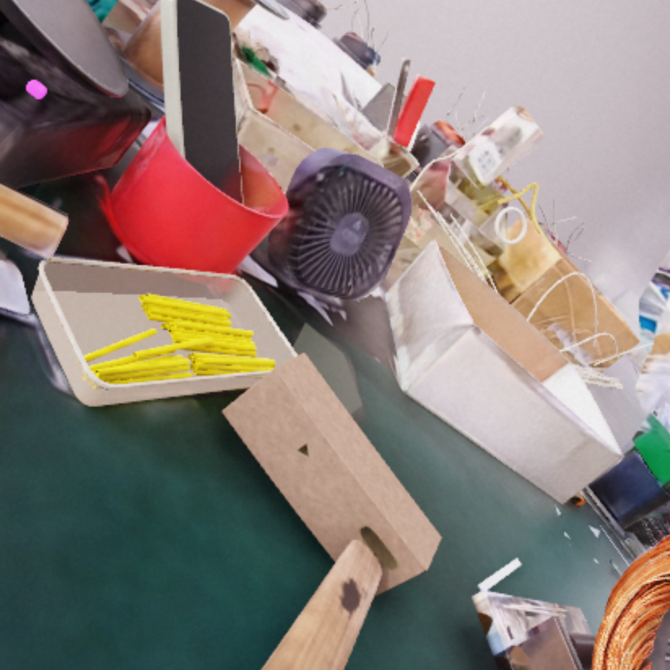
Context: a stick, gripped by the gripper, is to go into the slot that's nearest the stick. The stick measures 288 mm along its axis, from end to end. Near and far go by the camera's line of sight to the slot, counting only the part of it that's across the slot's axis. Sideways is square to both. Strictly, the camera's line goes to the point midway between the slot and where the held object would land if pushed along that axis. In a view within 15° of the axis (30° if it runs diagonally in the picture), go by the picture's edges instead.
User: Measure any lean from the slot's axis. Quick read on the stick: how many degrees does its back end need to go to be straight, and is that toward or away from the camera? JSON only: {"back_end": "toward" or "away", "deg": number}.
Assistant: {"back_end": "away", "deg": 3}

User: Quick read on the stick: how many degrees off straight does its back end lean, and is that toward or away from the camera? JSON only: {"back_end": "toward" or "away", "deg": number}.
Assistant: {"back_end": "toward", "deg": 3}

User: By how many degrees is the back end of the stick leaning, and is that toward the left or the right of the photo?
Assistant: 2°, toward the right.

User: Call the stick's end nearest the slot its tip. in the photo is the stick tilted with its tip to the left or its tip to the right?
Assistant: left

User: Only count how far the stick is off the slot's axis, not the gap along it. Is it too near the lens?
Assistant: No

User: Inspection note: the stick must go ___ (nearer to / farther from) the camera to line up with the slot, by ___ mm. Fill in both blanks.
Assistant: Nearer to, 2.1 mm

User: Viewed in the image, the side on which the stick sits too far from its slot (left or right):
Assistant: Left
